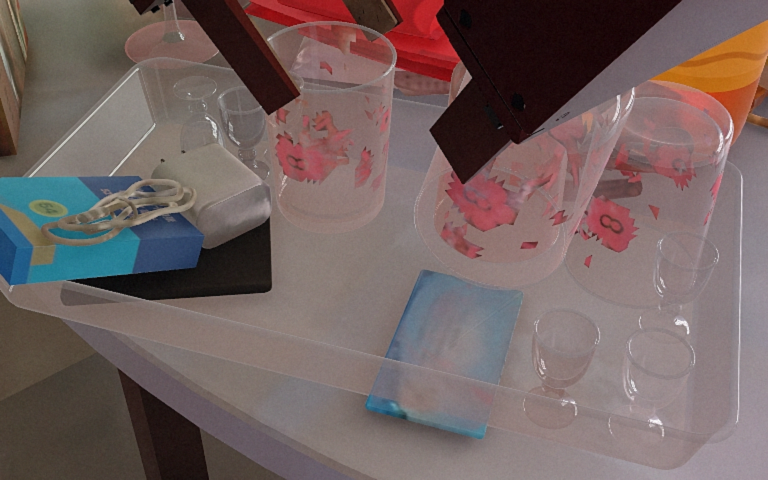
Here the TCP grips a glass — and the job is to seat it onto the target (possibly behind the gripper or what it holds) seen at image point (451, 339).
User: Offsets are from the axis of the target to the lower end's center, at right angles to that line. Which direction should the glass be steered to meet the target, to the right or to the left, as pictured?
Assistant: It should be steered to the left.
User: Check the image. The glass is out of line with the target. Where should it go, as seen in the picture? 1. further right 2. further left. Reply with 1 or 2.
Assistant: 2
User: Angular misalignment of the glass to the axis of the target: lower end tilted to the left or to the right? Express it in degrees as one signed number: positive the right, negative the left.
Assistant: -10
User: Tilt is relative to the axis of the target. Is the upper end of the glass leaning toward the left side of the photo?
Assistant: No
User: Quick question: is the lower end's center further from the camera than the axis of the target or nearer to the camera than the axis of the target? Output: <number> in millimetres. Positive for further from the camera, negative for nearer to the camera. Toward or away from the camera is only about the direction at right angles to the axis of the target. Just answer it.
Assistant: 12.0
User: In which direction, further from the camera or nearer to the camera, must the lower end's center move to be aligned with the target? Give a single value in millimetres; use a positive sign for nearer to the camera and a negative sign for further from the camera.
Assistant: 12.0
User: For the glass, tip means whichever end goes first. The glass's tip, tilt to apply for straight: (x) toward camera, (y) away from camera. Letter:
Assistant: x
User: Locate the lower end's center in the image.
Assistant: [490, 225]
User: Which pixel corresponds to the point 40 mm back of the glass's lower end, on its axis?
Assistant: [517, 163]
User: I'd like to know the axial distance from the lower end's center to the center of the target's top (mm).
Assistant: 61.0 mm
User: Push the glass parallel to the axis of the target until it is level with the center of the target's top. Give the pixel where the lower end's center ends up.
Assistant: [478, 323]
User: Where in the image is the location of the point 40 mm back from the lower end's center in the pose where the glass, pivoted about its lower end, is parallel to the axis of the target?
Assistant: [500, 148]
